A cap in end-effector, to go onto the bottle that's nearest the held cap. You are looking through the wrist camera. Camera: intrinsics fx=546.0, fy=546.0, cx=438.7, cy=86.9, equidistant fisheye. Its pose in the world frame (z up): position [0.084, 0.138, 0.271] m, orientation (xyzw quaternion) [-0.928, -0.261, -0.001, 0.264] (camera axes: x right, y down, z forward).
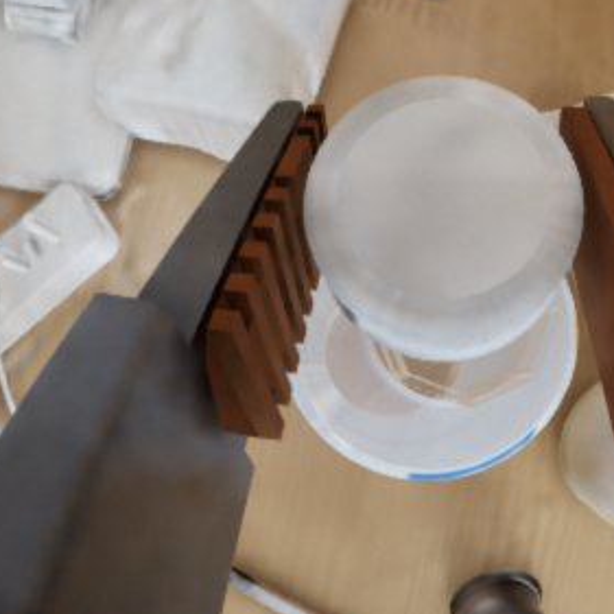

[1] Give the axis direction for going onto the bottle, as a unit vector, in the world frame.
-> [0.00, 0.00, -1.00]

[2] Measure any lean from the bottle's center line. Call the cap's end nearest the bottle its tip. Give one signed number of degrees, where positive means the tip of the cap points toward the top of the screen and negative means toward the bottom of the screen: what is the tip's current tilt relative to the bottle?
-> -2

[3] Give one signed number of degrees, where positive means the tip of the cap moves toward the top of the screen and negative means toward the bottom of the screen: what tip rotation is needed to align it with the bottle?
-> 2

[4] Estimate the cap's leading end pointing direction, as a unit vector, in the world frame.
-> [0.14, 0.05, -0.99]

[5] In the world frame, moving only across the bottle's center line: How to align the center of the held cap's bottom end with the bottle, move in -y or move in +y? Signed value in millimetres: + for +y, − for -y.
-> -5.8

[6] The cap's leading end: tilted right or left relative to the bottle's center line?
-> right

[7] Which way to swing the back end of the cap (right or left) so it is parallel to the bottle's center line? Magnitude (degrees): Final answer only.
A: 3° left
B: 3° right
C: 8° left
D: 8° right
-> D

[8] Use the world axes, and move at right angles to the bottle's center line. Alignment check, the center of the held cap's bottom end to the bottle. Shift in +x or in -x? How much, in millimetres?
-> +x, 7.7 mm

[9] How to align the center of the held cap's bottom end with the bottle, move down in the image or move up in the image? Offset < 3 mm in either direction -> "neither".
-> down

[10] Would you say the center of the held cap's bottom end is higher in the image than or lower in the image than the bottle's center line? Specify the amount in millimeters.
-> higher, 8.9 mm
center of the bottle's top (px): (469, 313)
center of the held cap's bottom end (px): (443, 239)
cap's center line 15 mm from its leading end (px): (443, 199)
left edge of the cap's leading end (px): (322, 237)
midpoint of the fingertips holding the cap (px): (443, 154)
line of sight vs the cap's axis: 15°
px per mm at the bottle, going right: 7.8
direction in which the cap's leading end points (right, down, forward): [0.00, 0.52, 0.86]

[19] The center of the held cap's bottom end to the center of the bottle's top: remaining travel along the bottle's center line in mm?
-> Unclear when looking along the axis: about 0 to 7 mm. A look from the side would settle it.
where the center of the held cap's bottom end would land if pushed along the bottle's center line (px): (439, 245)
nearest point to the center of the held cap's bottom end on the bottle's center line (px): (475, 310)
